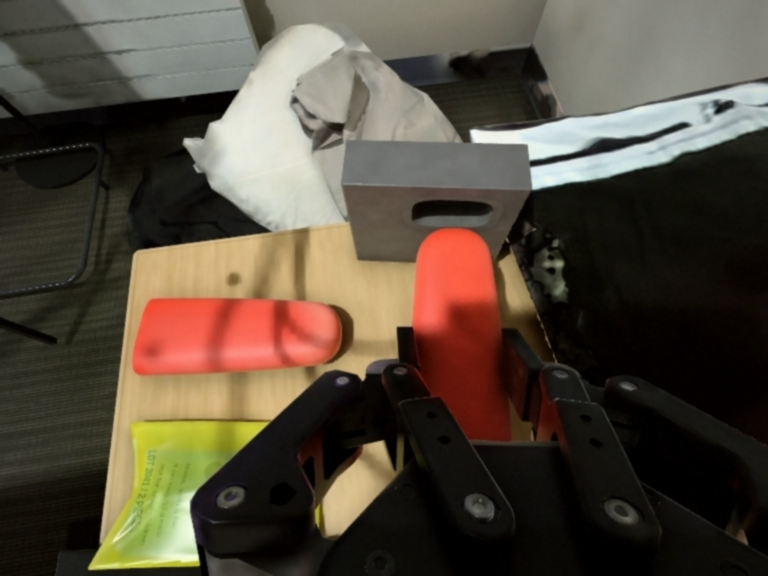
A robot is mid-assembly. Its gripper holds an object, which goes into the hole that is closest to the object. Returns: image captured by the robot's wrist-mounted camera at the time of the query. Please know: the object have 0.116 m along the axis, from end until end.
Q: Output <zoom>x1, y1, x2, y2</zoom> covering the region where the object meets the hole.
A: <zoom>270, 130, 620, 480</zoom>
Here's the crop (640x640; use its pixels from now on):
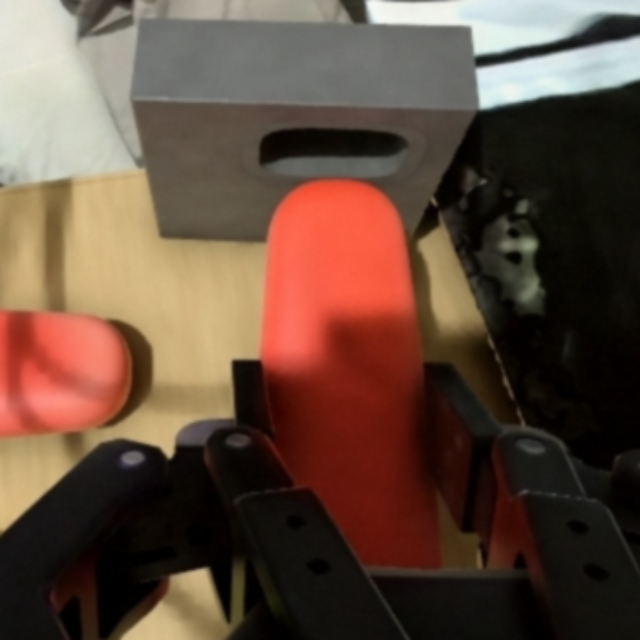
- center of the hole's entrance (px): [331, 154]
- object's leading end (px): [332, 186]
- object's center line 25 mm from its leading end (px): [335, 278]
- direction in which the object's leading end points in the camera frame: [0.01, -0.97, 0.25]
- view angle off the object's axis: 67.5°
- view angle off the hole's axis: 56.5°
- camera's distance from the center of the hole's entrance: 18.8 cm
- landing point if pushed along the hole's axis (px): [332, 158]
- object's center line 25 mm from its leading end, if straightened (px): [333, 273]
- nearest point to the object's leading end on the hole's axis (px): [331, 183]

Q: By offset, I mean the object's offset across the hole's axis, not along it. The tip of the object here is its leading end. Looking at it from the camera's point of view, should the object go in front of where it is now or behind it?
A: front

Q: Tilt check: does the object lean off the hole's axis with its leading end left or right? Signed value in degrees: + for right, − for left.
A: -1.2

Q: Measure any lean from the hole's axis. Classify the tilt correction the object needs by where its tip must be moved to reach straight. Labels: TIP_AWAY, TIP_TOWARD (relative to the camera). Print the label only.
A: TIP_AWAY

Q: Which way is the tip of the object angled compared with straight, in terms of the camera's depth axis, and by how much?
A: Toward the camera, 8.4°
